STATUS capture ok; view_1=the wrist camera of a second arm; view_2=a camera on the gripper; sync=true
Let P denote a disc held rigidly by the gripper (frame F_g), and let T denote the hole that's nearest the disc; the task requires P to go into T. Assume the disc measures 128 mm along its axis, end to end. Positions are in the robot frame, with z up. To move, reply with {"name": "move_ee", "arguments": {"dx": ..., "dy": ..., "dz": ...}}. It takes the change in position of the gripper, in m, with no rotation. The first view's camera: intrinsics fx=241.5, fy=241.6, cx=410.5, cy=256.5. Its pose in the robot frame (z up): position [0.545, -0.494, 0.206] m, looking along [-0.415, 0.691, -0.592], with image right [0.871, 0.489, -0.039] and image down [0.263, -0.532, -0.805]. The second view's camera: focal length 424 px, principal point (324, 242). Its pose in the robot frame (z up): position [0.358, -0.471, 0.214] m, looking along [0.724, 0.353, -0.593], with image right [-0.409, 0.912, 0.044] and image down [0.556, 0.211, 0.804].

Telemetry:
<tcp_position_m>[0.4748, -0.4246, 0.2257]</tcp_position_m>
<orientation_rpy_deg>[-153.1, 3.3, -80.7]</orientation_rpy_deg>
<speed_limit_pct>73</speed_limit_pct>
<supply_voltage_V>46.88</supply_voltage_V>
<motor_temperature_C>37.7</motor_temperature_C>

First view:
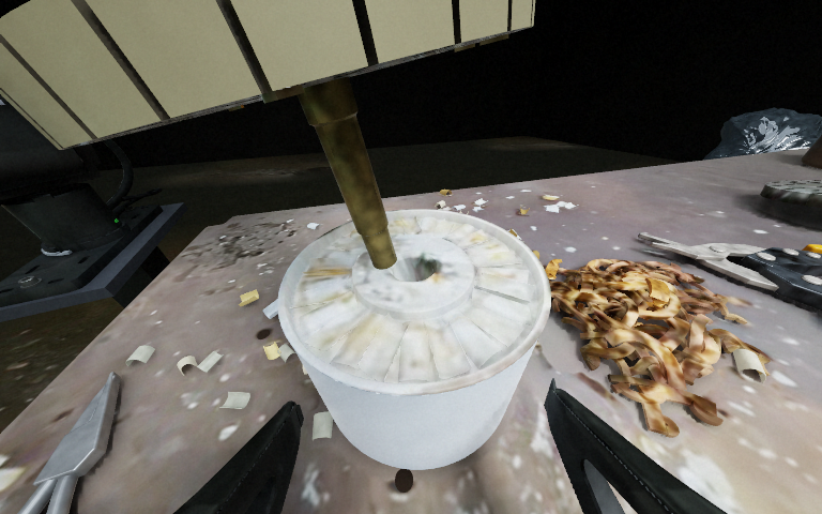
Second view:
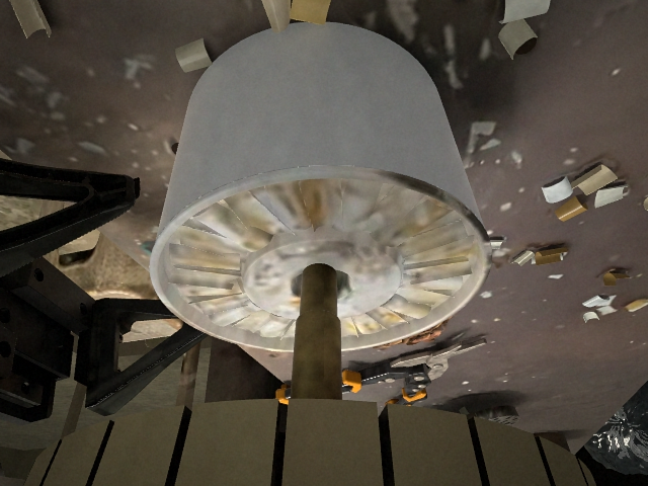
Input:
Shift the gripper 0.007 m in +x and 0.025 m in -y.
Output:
{"name": "move_ee", "arguments": {"dx": 0.0070, "dy": -0.0250, "dz": 0.0000}}
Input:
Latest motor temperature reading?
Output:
37.7 C
